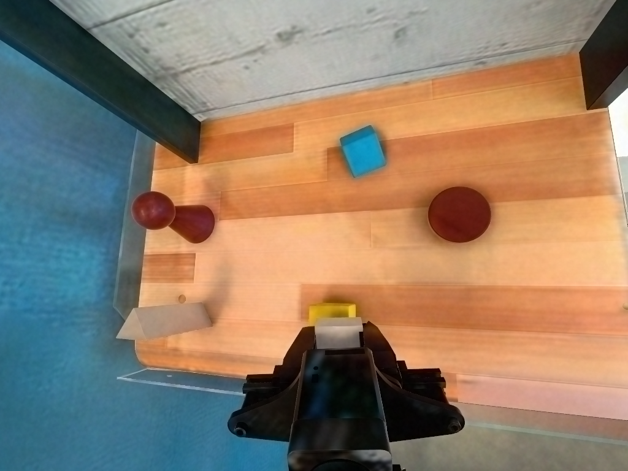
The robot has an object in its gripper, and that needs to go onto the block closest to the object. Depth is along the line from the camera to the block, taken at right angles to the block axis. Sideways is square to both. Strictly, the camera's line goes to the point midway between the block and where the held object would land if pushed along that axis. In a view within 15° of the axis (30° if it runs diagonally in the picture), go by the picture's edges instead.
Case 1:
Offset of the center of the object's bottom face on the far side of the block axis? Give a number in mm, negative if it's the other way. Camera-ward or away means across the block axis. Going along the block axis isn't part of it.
-6
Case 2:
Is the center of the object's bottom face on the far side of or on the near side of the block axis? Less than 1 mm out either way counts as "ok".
Near side
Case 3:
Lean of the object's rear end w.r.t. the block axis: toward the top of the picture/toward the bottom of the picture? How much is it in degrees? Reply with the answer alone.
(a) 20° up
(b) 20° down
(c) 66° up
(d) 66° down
b
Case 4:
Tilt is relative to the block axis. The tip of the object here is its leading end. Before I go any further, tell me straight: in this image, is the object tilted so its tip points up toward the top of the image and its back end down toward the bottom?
Yes
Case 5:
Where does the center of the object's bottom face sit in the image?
(339, 338)
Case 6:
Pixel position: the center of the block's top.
(328, 326)
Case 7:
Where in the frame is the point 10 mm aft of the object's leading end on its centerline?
(339, 346)
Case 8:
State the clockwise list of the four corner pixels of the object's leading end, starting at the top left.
(316, 317), (360, 316), (362, 359), (318, 360)
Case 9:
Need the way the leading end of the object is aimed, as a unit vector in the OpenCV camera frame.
[0.07, -0.10, 0.99]
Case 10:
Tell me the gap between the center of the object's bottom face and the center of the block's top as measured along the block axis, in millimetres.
12 mm
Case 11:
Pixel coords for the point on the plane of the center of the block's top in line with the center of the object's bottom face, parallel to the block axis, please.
(343, 336)
